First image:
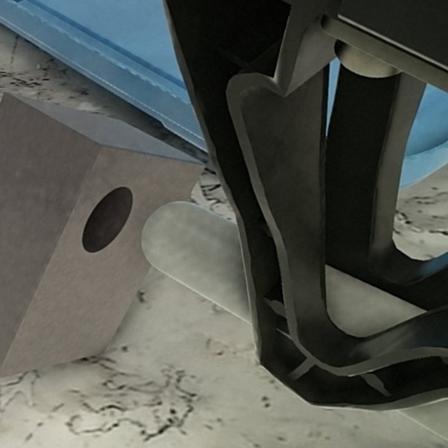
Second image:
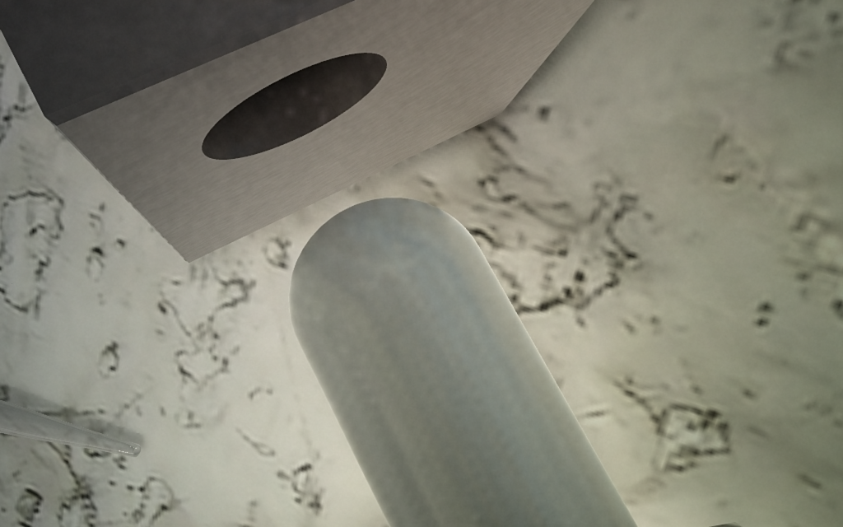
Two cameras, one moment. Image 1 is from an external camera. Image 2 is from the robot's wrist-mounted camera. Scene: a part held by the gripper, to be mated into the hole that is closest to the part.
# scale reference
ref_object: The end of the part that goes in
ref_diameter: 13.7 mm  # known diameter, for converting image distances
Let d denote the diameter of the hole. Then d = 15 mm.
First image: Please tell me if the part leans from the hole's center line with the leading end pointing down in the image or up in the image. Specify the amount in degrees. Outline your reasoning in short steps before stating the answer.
Leading end at (149,223)
30 mm back along its center line: (293,298)
If it were straight, that would be at (288,307)
The difference has a component of 10.0 px up in the image
At about 6.22 px/mm, that's 10.0 / 6.22 = 1.6 mm
Its rear end leans asin(1.6 / 30) = 3° that way, so its leading end points down in the image
=> down, 3°

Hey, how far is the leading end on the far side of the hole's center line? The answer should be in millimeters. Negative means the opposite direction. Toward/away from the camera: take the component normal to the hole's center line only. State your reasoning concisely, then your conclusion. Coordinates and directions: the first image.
The first image: leading end at (149,223), hole at (107,220)
The second image: leading end at (345,211), hole at (296,109)
Let g be the gap along the axis, d the offset away from the first image's camera, and s the offset downward in the first image
s ≈ -3.8 mm
In the first image it looks 7.0 mm out along the axis: 0.88 g + 0.47 d + 0.01 s = 7.0
In the second image it looks -0.3 mm across the axis (right is positive): 0.92 d - 0.4 s = -0.3
Solving: g = 9.1 mm, d = -2.0 mm
=> -2.0

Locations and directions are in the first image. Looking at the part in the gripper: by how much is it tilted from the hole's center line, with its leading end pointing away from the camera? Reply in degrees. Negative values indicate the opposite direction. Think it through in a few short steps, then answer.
Leading end at (149,223)
30 mm back along its center line: (293,298)
If it were straight, that would be at (288,307)
The difference has a component of 0.7 px toward the camera
At about 1.31 px/mm, that's 0.7 / 1.31 = 0.5 mm
Its rear end leans asin(0.5 / 30) = 1° that way, so its leading end points away from the camera
=> 1
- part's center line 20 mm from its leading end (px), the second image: (486,478)
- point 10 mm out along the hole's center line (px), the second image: (359,229)
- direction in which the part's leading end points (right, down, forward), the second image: [-0.47, -0.88, 0.10]
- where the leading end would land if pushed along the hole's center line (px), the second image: (285,95)
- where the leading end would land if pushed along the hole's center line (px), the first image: (114,202)

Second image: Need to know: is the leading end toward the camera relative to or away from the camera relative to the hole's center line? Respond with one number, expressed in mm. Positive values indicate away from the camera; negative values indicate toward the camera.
-4.2
